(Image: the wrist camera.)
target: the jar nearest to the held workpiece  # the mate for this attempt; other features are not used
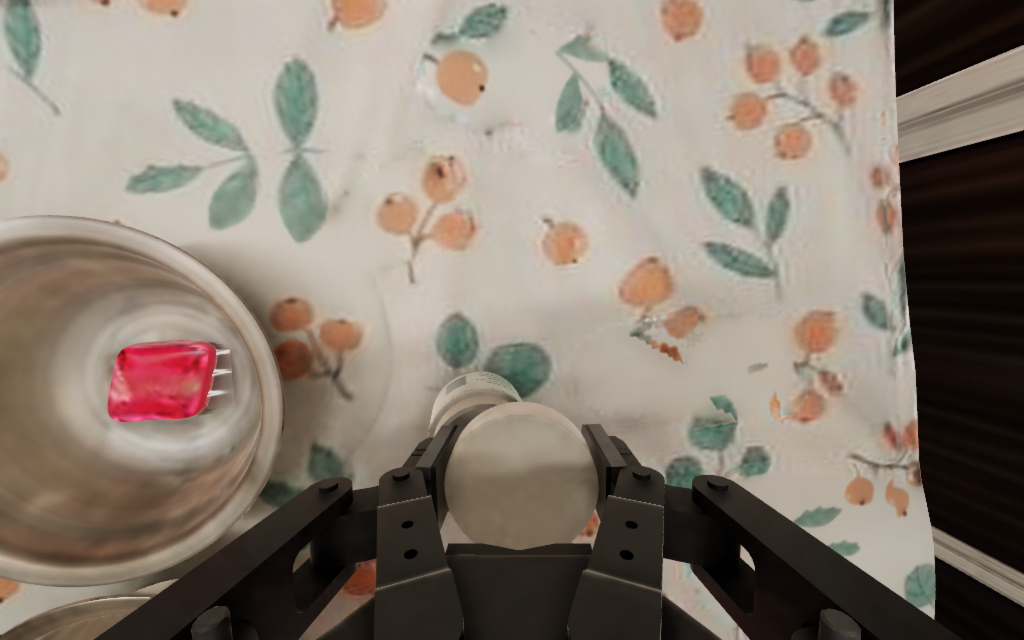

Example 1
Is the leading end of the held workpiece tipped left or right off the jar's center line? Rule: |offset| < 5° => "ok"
Right

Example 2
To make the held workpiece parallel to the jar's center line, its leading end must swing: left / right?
Left
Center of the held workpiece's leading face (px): (521, 469)
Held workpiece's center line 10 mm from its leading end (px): (520, 485)
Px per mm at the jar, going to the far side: 2.3
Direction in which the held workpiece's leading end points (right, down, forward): [0.03, -0.12, 0.99]
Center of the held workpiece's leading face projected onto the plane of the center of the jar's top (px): (513, 446)
